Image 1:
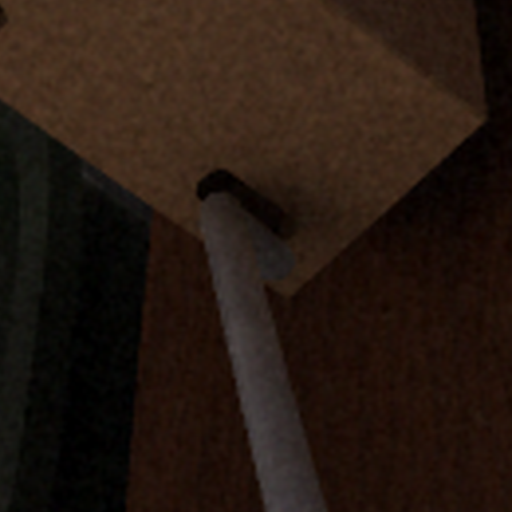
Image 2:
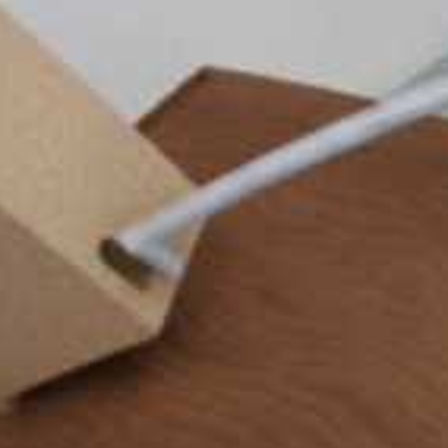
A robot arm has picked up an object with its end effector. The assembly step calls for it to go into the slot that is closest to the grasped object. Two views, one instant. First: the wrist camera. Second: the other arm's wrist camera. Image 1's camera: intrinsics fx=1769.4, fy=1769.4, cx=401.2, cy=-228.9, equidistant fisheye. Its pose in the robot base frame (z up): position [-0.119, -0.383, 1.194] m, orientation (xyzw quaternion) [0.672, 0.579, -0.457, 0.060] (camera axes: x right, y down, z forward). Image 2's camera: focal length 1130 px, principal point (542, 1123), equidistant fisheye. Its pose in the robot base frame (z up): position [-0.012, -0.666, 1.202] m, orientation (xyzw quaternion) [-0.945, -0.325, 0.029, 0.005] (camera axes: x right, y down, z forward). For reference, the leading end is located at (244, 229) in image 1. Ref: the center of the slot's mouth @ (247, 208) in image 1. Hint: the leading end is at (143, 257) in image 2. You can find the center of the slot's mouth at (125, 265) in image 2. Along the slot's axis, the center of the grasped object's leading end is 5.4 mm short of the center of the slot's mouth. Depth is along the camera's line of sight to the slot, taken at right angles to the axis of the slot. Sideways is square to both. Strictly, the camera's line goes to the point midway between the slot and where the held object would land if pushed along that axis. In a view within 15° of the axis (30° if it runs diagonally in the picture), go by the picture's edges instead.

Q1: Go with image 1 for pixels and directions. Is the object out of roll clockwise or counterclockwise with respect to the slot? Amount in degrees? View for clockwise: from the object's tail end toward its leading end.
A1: clockwise, 5°
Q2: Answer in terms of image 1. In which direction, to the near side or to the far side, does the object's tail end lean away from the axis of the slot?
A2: near side
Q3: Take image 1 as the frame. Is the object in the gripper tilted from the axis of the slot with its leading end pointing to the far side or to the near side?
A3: far side
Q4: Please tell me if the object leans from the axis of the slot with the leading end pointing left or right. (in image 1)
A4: left
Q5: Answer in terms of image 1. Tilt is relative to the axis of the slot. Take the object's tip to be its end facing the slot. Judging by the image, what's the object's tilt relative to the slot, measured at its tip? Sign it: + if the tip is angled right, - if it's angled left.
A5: -9°
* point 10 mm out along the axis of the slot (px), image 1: (243, 248)
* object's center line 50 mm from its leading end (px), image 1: (294, 413)
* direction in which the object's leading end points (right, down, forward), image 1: [-0.20, -0.22, 0.96]
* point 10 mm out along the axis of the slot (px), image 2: (159, 250)
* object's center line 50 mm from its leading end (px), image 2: (350, 154)
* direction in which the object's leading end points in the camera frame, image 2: [-0.93, 0.11, 0.36]
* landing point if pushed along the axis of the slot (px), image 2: (125, 265)
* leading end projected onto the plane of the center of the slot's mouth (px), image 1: (246, 208)
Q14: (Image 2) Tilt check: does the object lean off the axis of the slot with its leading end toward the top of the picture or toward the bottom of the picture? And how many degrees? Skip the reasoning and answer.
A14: down, 6°
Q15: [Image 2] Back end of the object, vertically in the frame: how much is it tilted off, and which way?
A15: 6°, up
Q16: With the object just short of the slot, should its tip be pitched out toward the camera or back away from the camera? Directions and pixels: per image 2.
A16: Back away from the camera
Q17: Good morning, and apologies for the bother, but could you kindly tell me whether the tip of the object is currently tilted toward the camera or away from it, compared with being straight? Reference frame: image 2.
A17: Toward
